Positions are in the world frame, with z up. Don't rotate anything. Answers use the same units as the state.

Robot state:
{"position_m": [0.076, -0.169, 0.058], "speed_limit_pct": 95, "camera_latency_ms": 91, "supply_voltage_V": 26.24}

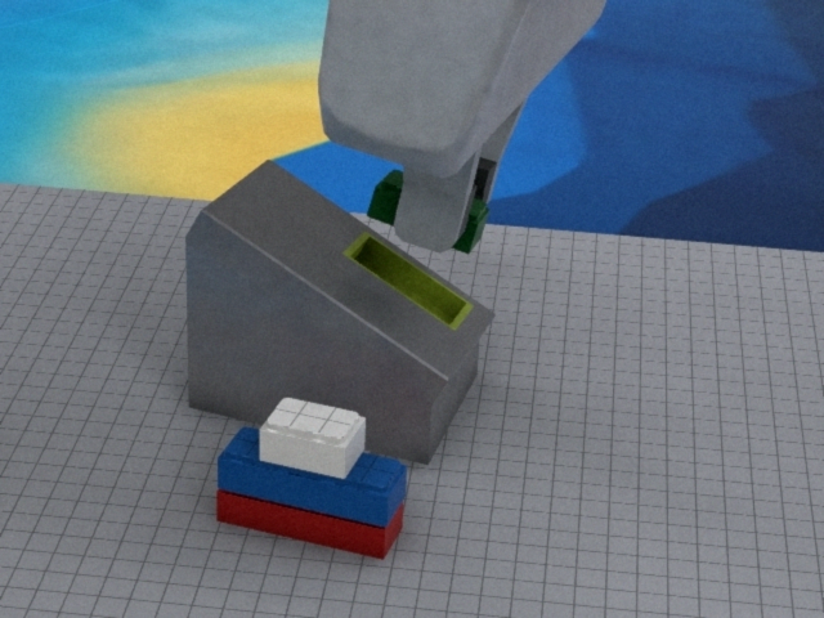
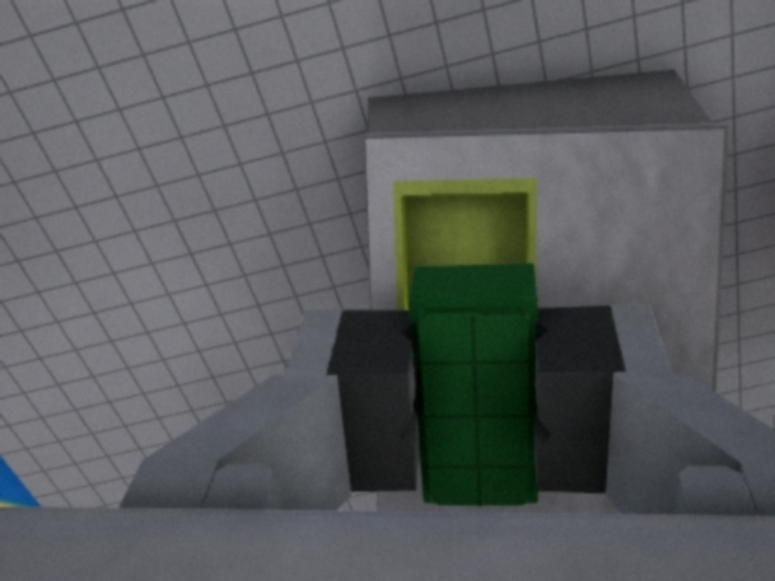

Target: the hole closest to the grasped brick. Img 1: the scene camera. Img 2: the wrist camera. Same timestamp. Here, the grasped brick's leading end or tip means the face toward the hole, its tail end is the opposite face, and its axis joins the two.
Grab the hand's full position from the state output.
[0.076, -0.169, 0.058]
